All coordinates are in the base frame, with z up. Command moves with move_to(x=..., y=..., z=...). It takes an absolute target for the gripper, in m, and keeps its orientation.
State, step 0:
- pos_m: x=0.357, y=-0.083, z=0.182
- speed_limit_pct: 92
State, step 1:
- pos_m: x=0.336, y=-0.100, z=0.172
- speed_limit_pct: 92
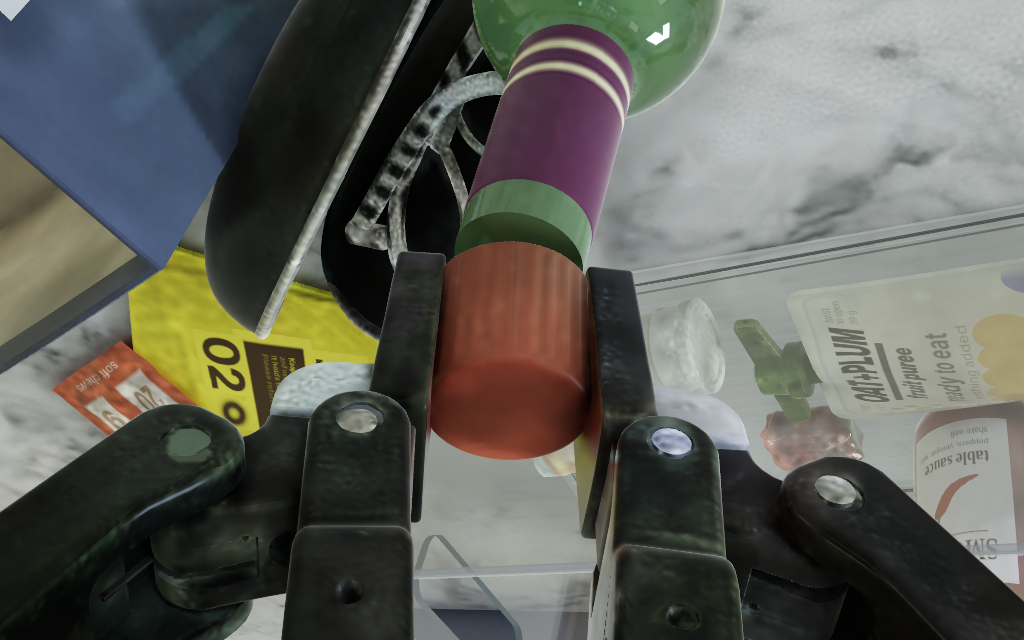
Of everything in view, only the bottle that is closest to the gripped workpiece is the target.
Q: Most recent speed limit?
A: 92%
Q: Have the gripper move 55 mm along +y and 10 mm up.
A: move_to(x=0.336, y=-0.045, z=0.182)
